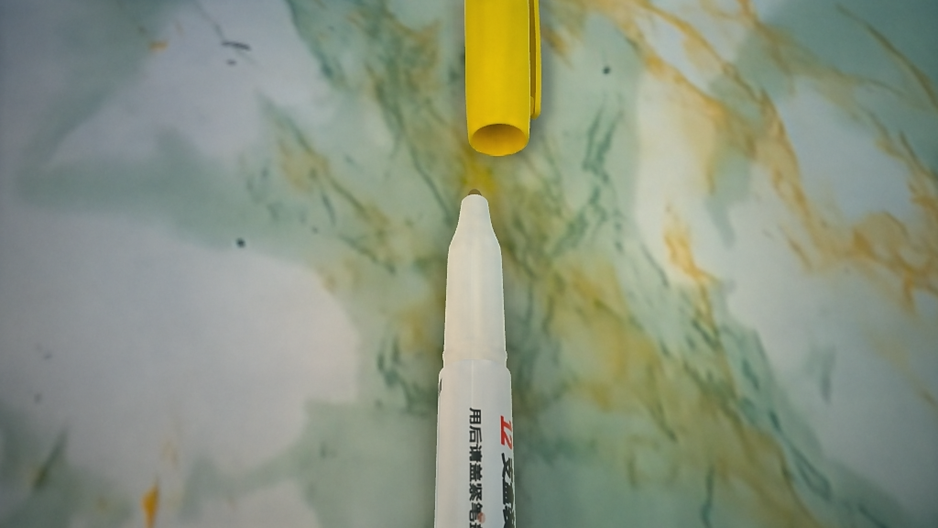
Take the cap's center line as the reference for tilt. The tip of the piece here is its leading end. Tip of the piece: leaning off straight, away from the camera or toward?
Away
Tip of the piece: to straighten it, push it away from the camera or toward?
Toward
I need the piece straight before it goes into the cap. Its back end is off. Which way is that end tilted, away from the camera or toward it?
Toward the camera.
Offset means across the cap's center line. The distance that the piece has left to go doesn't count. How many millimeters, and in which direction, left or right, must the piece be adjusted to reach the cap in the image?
4 mm, right
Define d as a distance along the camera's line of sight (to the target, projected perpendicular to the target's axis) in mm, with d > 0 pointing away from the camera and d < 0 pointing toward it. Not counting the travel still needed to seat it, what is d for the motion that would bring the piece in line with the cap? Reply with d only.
7
